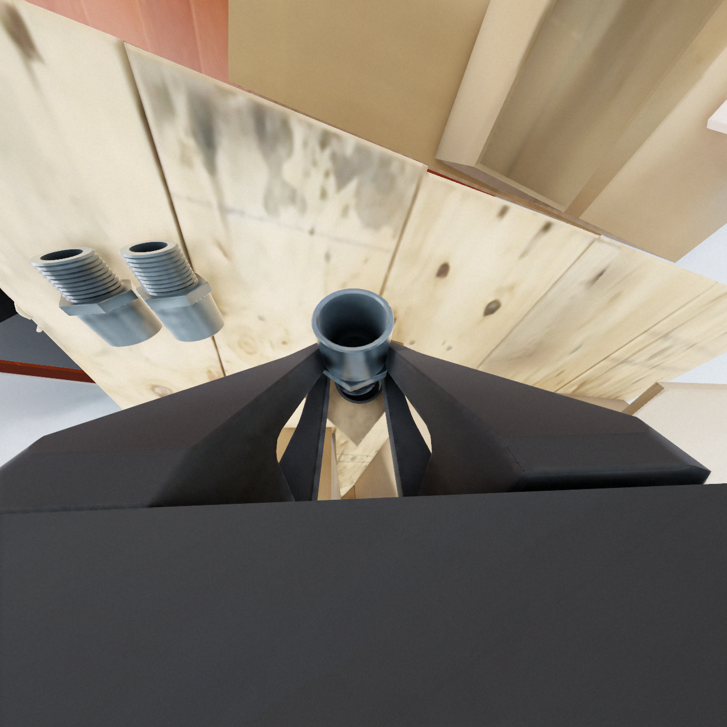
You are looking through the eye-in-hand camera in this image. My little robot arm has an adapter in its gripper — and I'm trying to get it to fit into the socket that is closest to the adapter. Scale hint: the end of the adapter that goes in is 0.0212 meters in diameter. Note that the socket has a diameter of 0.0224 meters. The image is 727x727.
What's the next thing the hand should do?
Tilt the adapter's back end 9° to the near side, pivoting on its leading end. Shift the adapter 2 mm right. Then slide it straight in.
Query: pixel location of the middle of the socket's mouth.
(359, 378)
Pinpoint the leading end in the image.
(356, 375)
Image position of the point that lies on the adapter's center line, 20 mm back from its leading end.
(355, 354)
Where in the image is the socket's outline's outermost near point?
(360, 401)
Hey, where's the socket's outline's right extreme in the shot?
(381, 378)
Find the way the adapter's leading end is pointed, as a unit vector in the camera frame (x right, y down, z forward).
[-0.01, 0.48, 0.88]
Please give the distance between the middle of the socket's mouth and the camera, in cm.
10.8 cm
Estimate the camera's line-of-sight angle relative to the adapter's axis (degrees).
25
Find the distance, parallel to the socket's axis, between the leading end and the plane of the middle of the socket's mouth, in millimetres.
5 mm
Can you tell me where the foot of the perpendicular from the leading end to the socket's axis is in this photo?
(359, 375)
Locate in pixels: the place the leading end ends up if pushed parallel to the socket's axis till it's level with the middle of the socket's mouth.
(356, 378)
